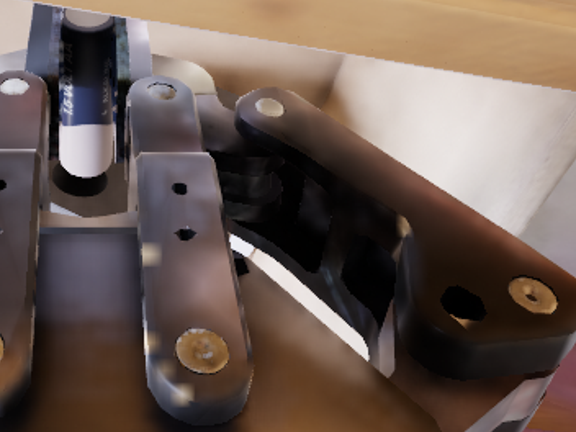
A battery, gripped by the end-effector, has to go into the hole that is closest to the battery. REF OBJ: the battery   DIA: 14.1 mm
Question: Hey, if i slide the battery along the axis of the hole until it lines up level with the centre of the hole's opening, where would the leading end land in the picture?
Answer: [80, 192]
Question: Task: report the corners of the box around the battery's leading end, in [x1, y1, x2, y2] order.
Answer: [60, 142, 111, 180]
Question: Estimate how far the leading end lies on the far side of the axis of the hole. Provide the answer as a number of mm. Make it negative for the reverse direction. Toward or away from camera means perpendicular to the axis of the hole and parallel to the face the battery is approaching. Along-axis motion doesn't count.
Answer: -6.1
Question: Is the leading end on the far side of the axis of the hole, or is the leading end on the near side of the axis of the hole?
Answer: Near side
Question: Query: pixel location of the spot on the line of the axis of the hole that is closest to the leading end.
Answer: [85, 146]
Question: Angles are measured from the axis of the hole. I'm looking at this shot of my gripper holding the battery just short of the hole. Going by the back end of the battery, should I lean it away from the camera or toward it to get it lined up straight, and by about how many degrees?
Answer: Away from the camera, 10°
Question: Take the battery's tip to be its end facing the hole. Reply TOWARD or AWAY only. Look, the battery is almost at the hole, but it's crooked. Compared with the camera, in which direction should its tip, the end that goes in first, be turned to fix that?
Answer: TOWARD
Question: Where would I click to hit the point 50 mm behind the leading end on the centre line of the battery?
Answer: [87, 14]
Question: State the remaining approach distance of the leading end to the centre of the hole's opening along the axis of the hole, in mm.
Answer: 11.2 mm
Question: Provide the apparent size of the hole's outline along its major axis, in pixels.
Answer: 57 px
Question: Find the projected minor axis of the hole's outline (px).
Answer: 37 px
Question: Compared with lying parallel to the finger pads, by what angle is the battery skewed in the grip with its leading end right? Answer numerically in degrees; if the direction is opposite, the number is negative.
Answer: 0
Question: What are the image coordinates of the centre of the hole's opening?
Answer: [79, 177]
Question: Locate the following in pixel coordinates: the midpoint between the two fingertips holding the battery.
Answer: [87, 25]
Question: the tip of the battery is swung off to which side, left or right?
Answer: right
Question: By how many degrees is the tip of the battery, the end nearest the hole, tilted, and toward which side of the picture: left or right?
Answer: 7° to the right
